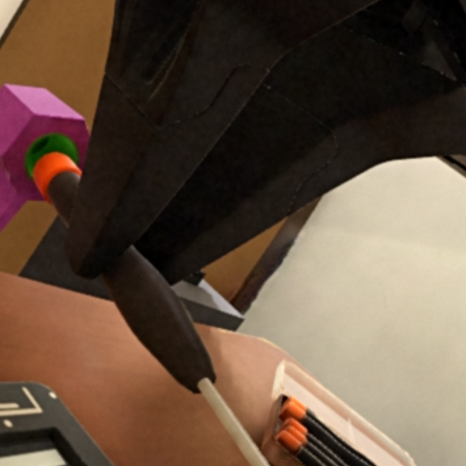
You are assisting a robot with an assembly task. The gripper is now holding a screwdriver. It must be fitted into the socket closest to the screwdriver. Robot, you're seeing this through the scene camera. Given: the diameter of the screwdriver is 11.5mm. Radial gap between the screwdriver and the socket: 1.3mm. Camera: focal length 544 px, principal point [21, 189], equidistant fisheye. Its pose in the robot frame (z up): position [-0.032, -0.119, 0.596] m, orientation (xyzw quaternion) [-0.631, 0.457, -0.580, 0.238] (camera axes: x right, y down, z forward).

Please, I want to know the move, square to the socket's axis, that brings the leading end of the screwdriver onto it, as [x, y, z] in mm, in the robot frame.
[-0.3, 1.5, 2.5]
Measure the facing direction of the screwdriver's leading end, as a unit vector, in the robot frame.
[0.99, 0.16, 0.03]
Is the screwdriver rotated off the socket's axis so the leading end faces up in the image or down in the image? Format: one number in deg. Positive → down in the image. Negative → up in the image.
-1
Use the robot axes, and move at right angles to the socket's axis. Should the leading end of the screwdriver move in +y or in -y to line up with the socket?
+y
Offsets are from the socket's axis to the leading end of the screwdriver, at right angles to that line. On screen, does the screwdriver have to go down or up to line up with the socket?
Up
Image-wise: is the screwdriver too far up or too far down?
Too far down
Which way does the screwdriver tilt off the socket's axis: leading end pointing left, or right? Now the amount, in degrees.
right, 1°
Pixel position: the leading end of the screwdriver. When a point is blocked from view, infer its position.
[52, 170]
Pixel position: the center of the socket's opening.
[52, 160]
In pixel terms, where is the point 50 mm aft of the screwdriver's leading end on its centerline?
[120, 265]
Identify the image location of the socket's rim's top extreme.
[52, 135]
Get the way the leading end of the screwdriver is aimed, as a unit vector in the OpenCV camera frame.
[-0.22, -0.40, 0.89]
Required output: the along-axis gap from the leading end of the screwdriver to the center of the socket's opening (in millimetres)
0.4 mm
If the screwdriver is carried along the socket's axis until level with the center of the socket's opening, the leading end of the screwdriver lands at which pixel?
[51, 170]
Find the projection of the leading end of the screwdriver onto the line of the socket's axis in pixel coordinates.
[52, 160]
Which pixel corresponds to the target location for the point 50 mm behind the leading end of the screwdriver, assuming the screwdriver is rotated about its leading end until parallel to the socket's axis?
[125, 260]
